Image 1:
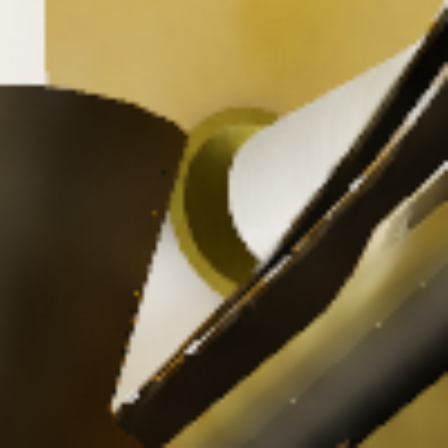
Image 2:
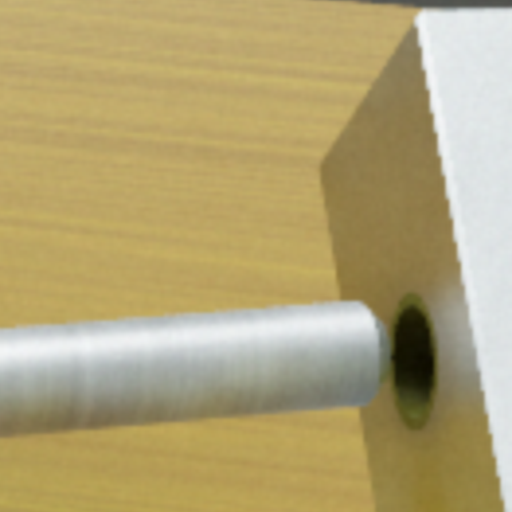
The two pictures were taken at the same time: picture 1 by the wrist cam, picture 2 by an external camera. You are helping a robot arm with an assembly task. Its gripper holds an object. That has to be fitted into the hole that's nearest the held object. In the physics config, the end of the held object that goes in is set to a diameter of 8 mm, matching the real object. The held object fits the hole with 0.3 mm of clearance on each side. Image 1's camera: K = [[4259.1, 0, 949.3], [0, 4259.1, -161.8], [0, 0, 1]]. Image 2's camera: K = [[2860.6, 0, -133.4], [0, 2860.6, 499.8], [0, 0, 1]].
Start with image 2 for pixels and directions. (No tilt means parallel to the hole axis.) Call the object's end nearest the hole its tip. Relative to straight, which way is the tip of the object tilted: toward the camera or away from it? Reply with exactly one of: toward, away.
away

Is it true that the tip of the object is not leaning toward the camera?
Yes

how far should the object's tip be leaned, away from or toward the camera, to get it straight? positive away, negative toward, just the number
-3°

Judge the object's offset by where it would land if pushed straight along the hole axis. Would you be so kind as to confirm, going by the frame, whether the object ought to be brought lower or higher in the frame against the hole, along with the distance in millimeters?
Lower, 0.8 mm

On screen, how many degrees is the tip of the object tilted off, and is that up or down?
2°, up
